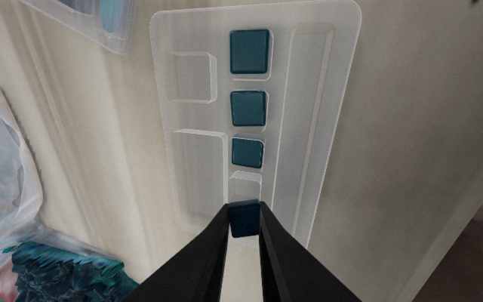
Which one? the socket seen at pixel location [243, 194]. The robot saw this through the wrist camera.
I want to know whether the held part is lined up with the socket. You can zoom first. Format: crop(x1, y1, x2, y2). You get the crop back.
crop(210, 160, 310, 260)
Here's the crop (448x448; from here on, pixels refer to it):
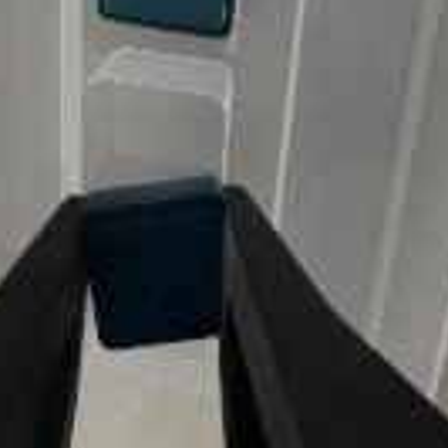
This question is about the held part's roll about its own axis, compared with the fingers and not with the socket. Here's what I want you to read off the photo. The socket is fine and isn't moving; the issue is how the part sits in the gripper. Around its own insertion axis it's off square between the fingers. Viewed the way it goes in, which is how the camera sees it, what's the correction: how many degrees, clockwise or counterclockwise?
10 degrees clockwise
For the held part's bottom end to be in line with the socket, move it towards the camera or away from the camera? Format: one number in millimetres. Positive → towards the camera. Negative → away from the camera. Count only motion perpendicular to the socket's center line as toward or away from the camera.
8.3
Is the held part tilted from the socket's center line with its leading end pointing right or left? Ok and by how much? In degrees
9 degrees left
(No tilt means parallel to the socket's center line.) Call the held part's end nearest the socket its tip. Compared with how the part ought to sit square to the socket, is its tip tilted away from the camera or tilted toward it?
Away from the camera
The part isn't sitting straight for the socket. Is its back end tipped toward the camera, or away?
Toward
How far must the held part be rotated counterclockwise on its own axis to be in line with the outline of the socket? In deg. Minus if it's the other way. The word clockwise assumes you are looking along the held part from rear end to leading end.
-12
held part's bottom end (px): (161, 242)
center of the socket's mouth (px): (151, 154)
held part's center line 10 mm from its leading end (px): (162, 280)
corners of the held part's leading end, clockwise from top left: (82, 186), (220, 167), (238, 297), (104, 315)
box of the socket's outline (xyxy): [81, 75, 229, 229]
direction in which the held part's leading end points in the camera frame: [0.01, -0.14, 0.99]
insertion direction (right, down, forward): [0.25, -0.35, 0.90]
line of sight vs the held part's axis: 28 degrees
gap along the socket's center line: 7.4 mm
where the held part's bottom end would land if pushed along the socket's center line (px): (172, 209)
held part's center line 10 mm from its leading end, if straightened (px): (144, 293)
